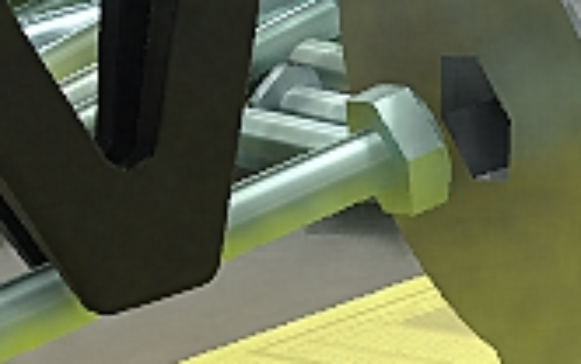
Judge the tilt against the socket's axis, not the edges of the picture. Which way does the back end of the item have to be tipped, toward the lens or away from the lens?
Toward the lens
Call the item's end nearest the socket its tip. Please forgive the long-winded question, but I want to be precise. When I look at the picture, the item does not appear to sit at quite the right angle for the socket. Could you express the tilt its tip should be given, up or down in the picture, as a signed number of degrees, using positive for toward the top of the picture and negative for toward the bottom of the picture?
-4.2°
